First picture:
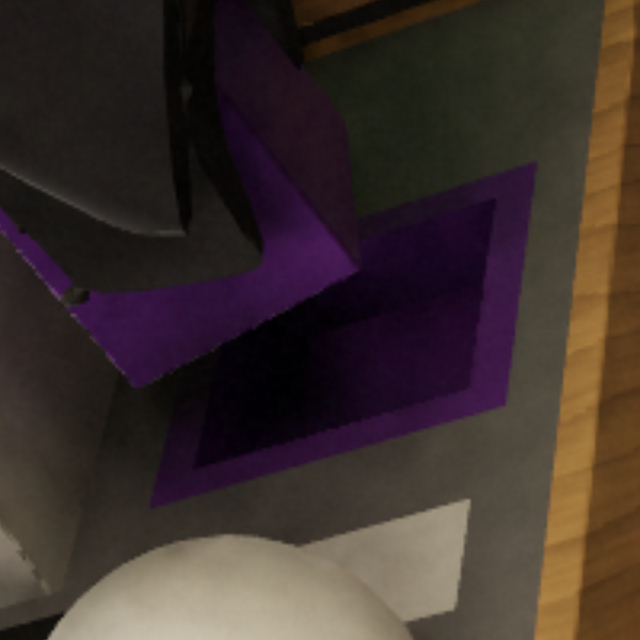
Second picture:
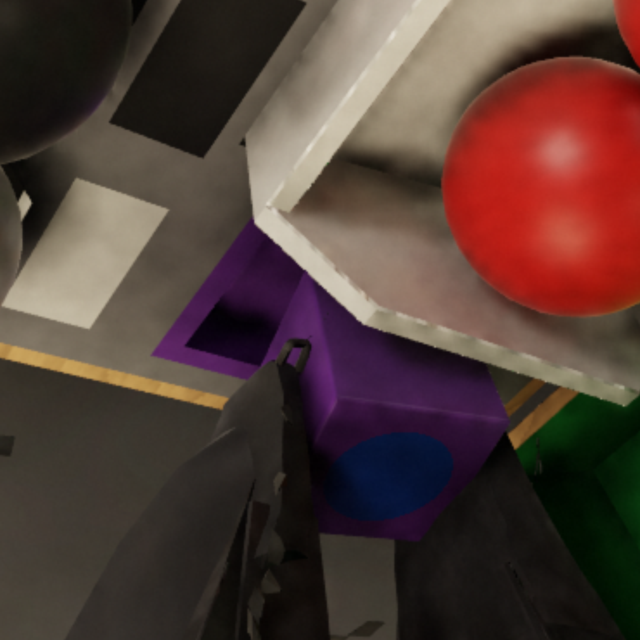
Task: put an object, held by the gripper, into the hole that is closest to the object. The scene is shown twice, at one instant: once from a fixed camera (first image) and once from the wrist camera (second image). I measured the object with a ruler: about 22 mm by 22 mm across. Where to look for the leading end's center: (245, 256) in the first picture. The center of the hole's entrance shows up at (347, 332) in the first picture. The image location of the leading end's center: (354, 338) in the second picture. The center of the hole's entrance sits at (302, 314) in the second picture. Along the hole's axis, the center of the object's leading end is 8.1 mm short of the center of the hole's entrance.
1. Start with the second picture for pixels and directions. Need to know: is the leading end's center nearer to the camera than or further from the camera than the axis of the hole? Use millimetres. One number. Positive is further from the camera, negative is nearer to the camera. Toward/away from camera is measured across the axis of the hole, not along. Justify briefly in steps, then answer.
The second picture: leading end at (354, 338), hole at (302, 314)
The first picture: leading end at (245, 256), hole at (347, 332)
Let g be the gap along the axis, d the offset away from the second picture's camera, and s the offset to the right in the second picture
s ≈ 6.4 mm
In the second picture it looks 4.4 mm out along the axis: 0.76 g + 0.65 d - 0.02 s = 4.4
In the first picture it looks -3.9 mm across the axis (right is positive): 0.97 d - 0.24 s = -3.9
Solving: g = 8.0 mm, d = -2.4 mm
Answer: -2.4

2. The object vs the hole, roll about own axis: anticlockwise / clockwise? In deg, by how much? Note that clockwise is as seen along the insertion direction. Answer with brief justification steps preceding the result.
Across its leading end, its midline runs from (277, 325) to (425, 350)
Matched to the hole, that would run from (284, 313) to (418, 361)
So it's rolled about 11° anticlockwise
Answer: anticlockwise, 11°

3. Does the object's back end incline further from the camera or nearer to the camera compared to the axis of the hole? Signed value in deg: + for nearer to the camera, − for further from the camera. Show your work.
Leading end at (354, 338)
20 mm back along its center line: (385, 463)
If it were straight, that would be at (383, 474)
The difference has a component of 9.5 px nearer to the camera
At about 4.72 px/mm, that's 9.5 / 4.72 = 2.0 mm
Its back end leans asin(2.0 / 20) = 6° that way, so its leading end points further from the camera
Answer: 6

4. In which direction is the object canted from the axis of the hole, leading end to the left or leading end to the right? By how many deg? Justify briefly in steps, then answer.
Leading end at (354, 338)
20 mm back along its center line: (385, 463)
If it were straight, that would be at (383, 474)
The difference has a component of 3.7 px to the right
At about 8.65 px/mm, that's 3.7 / 8.65 = 0.4 mm
Its back end leans asin(0.4 / 20) = 1° that way, so its leading end points to the left
Answer: left, 1°

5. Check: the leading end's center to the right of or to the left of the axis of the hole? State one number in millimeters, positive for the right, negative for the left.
6.4

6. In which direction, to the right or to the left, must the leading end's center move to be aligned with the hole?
left

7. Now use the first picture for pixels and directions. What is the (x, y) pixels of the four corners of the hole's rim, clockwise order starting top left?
(240, 277), (499, 197), (466, 393), (190, 471)

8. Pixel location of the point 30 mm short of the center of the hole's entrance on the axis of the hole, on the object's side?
(178, 57)

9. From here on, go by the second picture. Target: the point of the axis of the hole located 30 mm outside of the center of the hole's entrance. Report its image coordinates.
(333, 512)

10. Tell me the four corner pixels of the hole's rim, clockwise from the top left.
(272, 228), (422, 283), (327, 385), (181, 344)

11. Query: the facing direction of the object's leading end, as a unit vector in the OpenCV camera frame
[-0.19, -0.50, 0.85]

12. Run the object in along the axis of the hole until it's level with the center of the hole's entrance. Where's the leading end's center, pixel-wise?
(344, 293)

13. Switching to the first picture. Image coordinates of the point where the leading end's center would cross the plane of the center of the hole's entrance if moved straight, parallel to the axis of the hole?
(288, 326)
